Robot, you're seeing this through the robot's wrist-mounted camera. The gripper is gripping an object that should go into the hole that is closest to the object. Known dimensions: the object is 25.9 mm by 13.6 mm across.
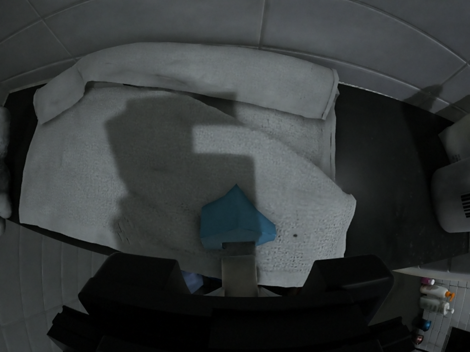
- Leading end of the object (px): [238, 257]
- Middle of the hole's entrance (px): [238, 245]
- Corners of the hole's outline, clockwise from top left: [220, 242], [256, 241], [254, 247], [221, 249]
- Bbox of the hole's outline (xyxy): [220, 241, 256, 249]
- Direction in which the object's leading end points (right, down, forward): [-0.03, -0.77, 0.63]
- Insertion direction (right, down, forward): [-0.03, -0.77, 0.64]
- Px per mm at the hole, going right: 1.2
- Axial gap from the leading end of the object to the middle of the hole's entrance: 11.6 mm
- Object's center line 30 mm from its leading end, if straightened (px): [240, 294]
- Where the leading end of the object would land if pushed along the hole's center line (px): [238, 243]

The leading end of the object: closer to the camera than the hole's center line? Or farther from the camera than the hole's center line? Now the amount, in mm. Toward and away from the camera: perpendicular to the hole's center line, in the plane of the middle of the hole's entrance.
Can't tell exactly from this view: probably between 12.0 mm closer and 2.0 mm closer. A closer look or another angle would help.

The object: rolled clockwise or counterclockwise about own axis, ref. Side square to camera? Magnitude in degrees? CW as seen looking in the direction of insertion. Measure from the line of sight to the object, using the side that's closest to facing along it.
Counterclockwise, 6°
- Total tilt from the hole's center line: 0°
